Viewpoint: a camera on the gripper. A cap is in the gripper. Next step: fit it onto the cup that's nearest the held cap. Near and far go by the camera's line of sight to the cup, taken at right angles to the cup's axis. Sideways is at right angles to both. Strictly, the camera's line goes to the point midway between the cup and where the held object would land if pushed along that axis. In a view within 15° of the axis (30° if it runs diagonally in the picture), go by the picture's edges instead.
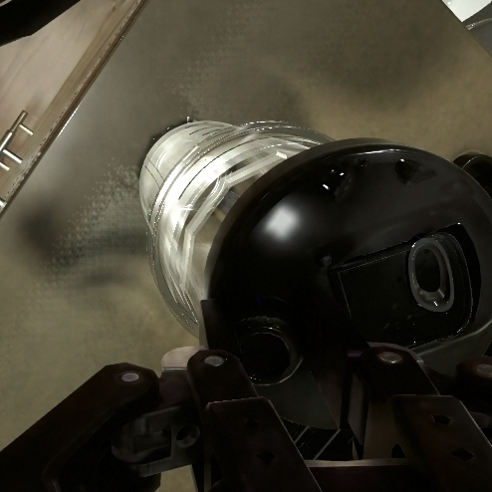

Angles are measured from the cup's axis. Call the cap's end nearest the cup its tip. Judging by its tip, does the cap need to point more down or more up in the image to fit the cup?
down

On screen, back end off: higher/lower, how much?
Lower, 5°

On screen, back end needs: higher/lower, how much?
Higher, 5°

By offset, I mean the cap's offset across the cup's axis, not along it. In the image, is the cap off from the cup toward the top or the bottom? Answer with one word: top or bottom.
top

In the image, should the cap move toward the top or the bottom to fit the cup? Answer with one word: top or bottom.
bottom

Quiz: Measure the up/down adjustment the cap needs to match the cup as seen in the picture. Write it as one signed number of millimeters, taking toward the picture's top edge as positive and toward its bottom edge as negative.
-7.3 mm

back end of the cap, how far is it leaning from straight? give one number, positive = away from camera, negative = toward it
-5°
